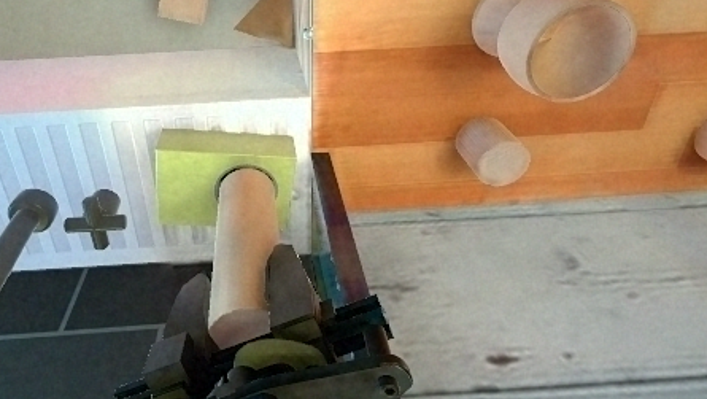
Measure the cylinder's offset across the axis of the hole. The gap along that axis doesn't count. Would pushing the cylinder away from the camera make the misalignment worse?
No
